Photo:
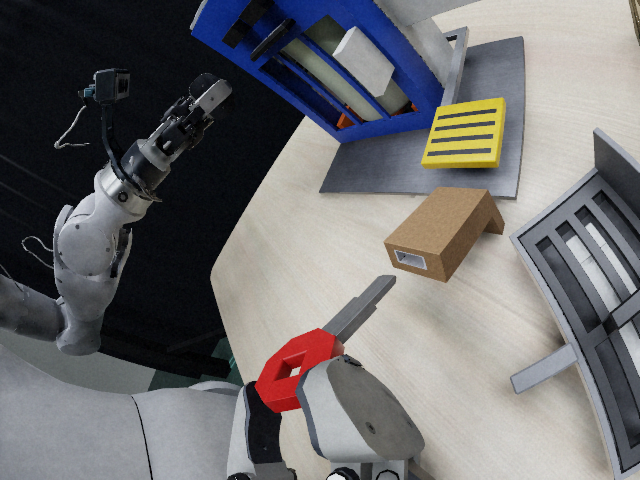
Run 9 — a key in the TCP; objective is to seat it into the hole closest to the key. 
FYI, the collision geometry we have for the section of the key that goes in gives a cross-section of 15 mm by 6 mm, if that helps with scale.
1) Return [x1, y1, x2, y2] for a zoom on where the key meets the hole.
[300, 210, 450, 360]
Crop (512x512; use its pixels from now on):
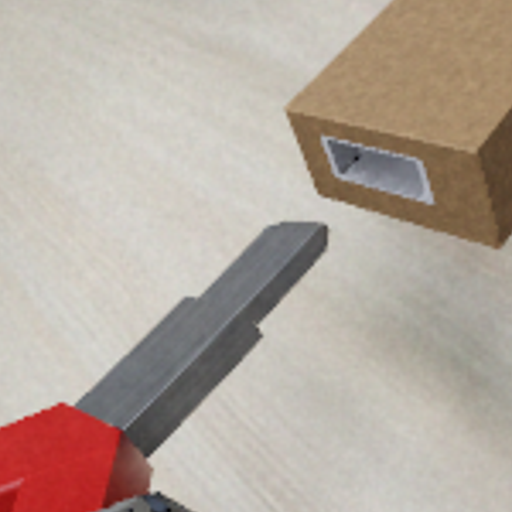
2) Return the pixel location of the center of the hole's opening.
x=376, y=169
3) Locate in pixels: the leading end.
x=308, y=224
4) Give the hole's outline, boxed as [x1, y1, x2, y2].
[326, 138, 428, 200]
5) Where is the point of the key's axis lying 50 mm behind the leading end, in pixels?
x=73, y=466
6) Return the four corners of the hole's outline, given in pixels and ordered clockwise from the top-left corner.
x=326, y=138, x=416, y=161, x=428, y=200, x=340, y=176
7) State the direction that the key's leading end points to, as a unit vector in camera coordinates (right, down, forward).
[0.71, -0.60, 0.37]
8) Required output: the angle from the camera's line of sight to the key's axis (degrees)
63°
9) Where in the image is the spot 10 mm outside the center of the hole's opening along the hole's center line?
x=334, y=215
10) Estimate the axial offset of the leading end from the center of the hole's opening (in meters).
0.0061 m
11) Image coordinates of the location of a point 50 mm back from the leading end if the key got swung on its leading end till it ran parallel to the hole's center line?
x=70, y=463
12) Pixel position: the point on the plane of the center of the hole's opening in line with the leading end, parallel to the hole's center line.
x=332, y=199
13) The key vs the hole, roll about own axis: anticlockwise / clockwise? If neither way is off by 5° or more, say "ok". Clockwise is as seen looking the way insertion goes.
Anticlockwise
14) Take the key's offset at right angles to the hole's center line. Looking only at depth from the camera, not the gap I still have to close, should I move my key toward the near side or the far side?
Toward the near side.
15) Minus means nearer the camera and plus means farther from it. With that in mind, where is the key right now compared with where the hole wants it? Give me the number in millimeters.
+14.8 mm
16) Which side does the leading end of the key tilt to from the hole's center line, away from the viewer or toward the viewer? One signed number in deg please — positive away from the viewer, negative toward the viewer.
0
